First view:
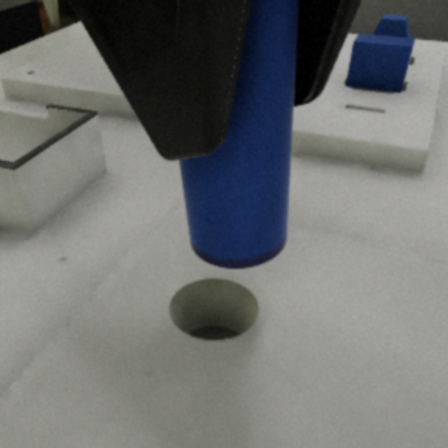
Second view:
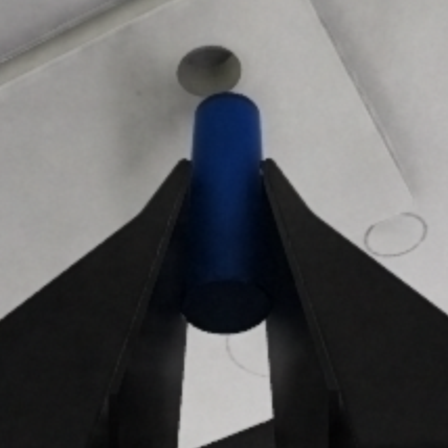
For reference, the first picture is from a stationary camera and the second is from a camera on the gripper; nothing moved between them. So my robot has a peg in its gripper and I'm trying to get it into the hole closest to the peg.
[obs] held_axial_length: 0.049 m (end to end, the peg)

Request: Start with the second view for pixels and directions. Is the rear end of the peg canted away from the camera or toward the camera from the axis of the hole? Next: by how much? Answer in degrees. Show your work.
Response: If it were straight, the peg would be seen about 41° from end-on
It's seen about 41° from end-on
Its rear end leans 41 - 41 = 0°
=> 0°
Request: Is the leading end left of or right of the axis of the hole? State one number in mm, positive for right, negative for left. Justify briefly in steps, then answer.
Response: Leading end at (227, 117), hole at (209, 72)
Gap along the axis ≈ 15.2 mm
Pushed straight in, it lands at (221, 79)
Its miss has a component of 11.6 px right
Scale that way ≈ 3.8 px/mm
Offset = 11.6 / 3.8 = 3.1 mm
=> +3.1
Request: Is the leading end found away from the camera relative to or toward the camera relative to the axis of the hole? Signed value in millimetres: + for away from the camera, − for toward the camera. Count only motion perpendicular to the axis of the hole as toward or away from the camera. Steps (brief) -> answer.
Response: The second view: leading end at (227, 117), hole at (209, 72)
The first view: leading end at (238, 238), hole at (214, 306)
Let g be the gap along the axis, d the offset away from the second view's camera, and s the offset to the right in the second view
s ≈ 3.1 mm
In the second view it looks 11.2 mm out along the axis: 0.6 g + 0.8 d - 0.01 s = 11.2
In the first view it looks 11.4 mm out along the axis: 0.73 g - 0.47 d + 0.49 s = 11.4
Solving: g = 15.2 mm, d = 2.6 mm
=> +2.6
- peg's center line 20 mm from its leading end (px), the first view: (233, 123)
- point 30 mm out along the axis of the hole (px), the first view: (214, 156)
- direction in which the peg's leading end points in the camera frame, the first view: [0.09, 0.68, 0.72]
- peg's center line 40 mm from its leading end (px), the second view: (227, 260)
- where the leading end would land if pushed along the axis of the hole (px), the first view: (235, 305)
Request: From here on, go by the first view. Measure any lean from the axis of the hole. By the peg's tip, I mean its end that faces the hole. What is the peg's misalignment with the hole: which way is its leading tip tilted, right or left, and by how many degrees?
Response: Right, 4 degrees
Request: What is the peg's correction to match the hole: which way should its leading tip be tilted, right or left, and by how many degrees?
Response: Left, 4 degrees
